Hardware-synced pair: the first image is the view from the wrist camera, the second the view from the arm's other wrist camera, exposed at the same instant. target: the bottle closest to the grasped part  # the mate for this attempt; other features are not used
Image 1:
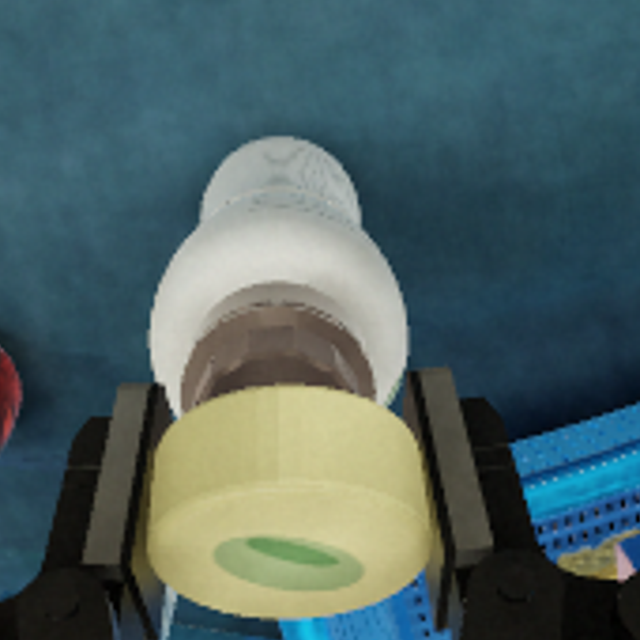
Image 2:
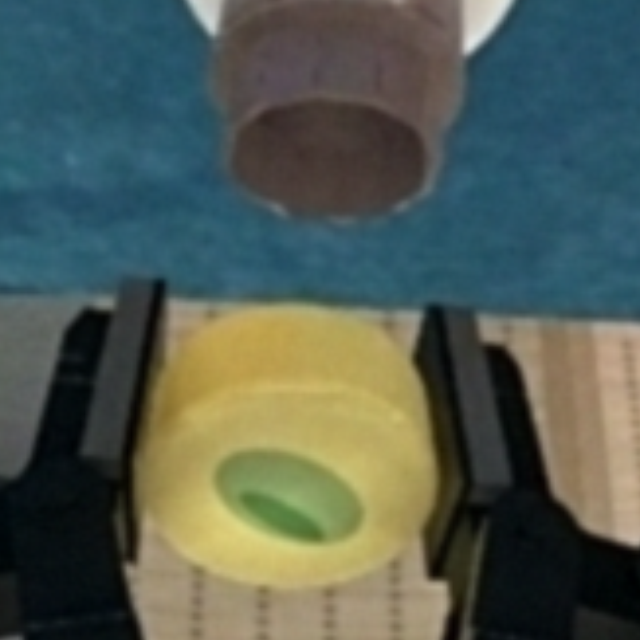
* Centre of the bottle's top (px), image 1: (278, 429)
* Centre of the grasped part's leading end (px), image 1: (287, 463)
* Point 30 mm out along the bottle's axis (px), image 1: (277, 507)
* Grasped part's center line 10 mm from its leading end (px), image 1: (288, 518)
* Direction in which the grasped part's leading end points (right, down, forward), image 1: [-0.03, -0.53, 0.85]
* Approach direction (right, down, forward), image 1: [-0.02, -0.08, 1.00]
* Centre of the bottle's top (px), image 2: (329, 163)
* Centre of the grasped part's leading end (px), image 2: (289, 410)
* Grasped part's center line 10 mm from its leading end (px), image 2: (289, 458)
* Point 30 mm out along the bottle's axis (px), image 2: (317, 338)
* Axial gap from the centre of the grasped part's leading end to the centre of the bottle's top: 36.5 mm
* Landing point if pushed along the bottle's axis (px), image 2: (305, 202)
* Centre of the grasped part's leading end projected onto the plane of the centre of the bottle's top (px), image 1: (286, 374)
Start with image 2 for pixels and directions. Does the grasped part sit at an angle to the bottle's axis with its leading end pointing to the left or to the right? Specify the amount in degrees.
3.0 degrees left
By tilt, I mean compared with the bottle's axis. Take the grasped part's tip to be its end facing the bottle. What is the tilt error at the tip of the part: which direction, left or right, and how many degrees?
Left, 3.0°
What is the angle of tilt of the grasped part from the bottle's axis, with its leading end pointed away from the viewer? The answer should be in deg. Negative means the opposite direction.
27.1
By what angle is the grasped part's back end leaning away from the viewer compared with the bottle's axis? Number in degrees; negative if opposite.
-27.1
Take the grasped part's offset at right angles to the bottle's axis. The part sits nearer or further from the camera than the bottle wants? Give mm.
Further, 11.5 mm.
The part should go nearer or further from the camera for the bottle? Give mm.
Nearer, 11.5 mm.
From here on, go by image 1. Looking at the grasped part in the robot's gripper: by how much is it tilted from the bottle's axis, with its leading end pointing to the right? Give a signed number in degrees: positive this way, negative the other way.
-0.9
